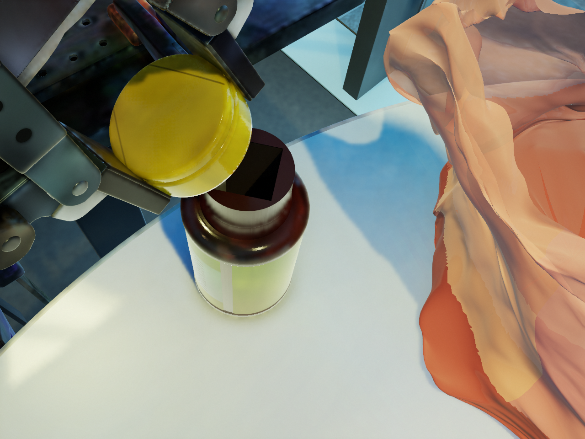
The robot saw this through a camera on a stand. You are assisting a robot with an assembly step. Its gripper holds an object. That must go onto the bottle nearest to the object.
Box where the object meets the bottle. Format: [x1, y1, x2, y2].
[0, 0, 330, 330]
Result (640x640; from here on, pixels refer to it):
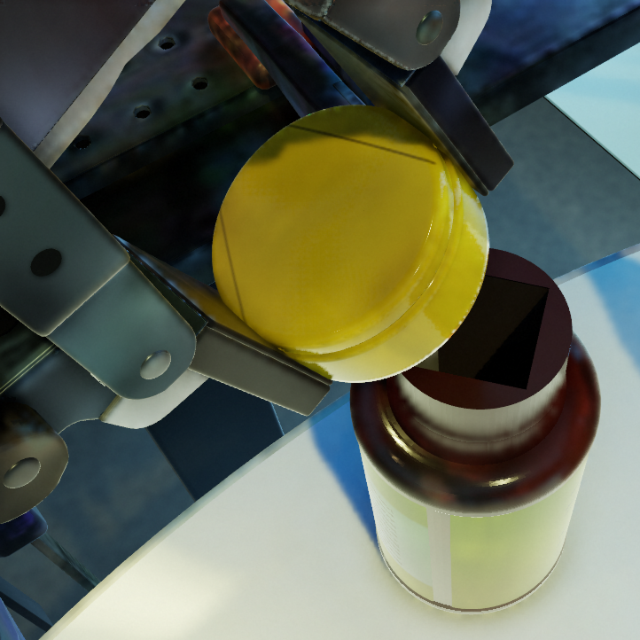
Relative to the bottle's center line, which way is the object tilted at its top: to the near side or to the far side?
near side
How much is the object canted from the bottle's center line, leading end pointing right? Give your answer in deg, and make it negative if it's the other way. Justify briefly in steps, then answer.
Leading end at (374, 264)
10 mm back along its center line: (342, 237)
If it were straight, that would be at (369, 228)
The difference has a component of 28.1 px left
At about 6.67 px/mm, that's 28.1 / 6.67 = 4.2 mm
Its top leans asin(4.2 / 10) = 25° that way, so its leading end points right
Answer: 25
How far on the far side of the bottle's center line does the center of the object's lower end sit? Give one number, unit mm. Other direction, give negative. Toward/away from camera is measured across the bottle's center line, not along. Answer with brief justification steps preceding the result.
Leading end at (374, 264), bottle at (479, 325)
Gap along the axis ≈ 15.3 mm
Pushed straight on, it lands at (381, 313)
Its miss has a component of 15.2 px to the far side
Scale that way ≈ 4.95 px/mm
Offset = 15.2 / 4.95 = 3.1 mm
Answer: 3.1
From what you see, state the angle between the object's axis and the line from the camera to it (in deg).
39
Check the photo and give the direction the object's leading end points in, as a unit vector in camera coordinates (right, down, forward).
[0.32, 0.28, 0.90]
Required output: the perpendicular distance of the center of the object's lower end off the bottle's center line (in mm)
17.3
